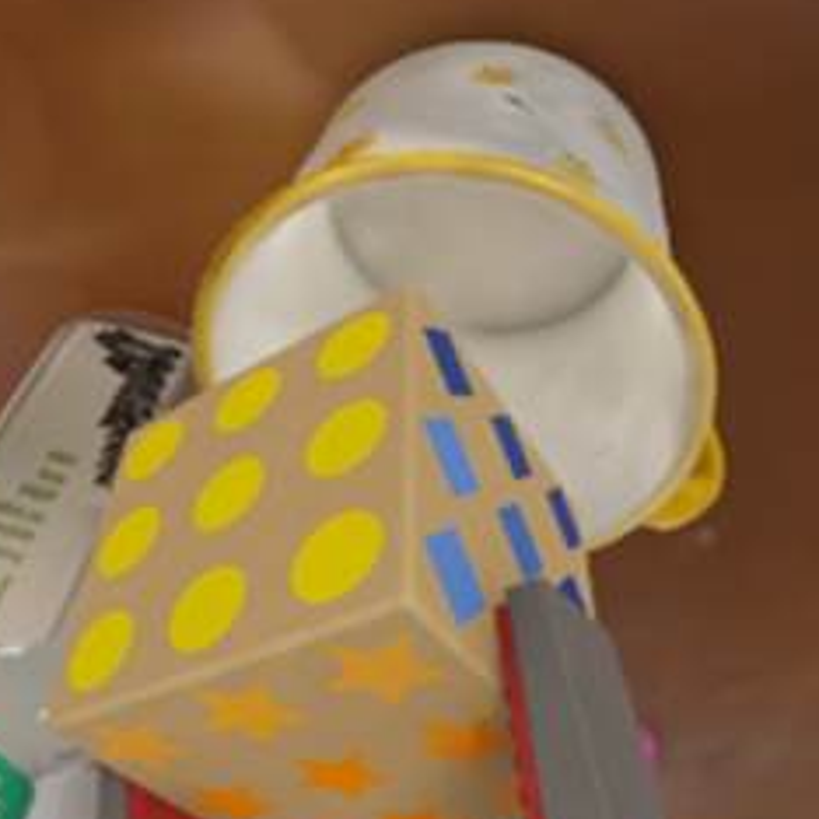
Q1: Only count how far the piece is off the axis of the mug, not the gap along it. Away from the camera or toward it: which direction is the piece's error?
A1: Toward the camera.
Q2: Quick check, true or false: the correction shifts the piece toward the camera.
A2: False
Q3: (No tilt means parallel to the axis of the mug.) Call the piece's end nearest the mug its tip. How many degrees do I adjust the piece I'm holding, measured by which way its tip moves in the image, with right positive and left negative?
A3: 8°
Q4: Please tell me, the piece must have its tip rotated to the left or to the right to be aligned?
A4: To the right.
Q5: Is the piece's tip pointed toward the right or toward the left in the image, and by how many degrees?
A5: Toward the left, 8°
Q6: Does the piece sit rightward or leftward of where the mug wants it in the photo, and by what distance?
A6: Leftward, 12.4 mm
